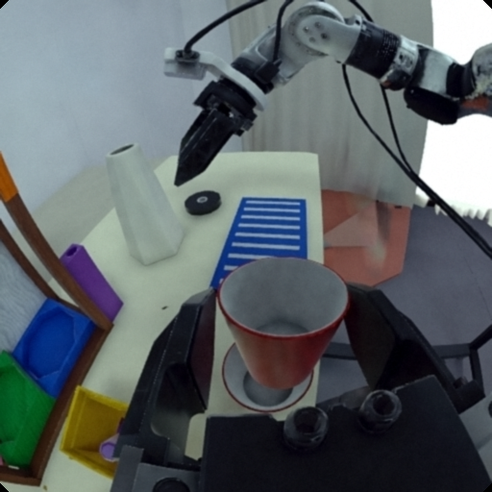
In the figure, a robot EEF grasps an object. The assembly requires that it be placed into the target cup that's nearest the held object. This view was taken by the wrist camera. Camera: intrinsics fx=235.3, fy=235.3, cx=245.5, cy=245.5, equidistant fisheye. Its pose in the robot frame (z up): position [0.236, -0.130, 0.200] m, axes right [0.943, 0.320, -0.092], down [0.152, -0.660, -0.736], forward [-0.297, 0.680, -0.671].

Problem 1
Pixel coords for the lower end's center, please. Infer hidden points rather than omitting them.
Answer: [280, 361]

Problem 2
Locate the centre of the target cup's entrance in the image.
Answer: [267, 368]

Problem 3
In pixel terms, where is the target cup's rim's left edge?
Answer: [224, 366]

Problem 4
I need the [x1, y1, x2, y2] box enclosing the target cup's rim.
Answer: [224, 331, 310, 409]

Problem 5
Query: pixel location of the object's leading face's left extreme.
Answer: [247, 361]

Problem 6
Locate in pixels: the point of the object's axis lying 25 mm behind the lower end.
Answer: [282, 331]

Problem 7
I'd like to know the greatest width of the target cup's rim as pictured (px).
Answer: 86

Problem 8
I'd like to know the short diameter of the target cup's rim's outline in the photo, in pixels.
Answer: 78

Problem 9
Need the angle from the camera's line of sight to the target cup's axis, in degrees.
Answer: 18

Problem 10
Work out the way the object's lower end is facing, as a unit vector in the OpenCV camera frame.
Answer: [0.06, 0.90, 0.44]

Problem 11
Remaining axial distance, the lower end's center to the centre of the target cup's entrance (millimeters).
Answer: 11.7 mm

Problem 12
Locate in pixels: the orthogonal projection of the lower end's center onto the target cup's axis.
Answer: [267, 361]

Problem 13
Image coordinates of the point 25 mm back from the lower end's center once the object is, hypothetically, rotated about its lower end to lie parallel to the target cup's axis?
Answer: [281, 343]

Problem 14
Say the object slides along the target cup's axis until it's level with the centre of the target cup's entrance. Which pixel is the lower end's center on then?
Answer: [279, 368]

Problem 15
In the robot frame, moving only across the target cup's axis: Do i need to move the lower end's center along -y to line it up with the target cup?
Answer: yes

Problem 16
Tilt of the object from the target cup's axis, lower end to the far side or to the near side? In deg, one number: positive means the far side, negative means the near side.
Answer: -16

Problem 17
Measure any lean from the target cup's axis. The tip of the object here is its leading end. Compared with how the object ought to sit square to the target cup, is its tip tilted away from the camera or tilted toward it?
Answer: Toward it

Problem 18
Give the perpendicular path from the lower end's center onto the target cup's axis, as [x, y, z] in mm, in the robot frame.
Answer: [-6.5, -1.7, 0.0]

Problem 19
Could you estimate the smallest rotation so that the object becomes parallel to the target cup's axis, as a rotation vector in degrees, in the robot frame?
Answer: [16, 4, 0]

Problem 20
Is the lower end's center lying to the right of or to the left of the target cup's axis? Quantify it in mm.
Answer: 6.8 mm right

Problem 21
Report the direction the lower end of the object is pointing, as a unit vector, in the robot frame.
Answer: [0.06, -0.27, -0.96]

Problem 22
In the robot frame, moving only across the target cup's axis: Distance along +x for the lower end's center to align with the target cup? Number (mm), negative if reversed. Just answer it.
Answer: -6.5

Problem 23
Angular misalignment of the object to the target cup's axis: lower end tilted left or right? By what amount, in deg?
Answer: 0°
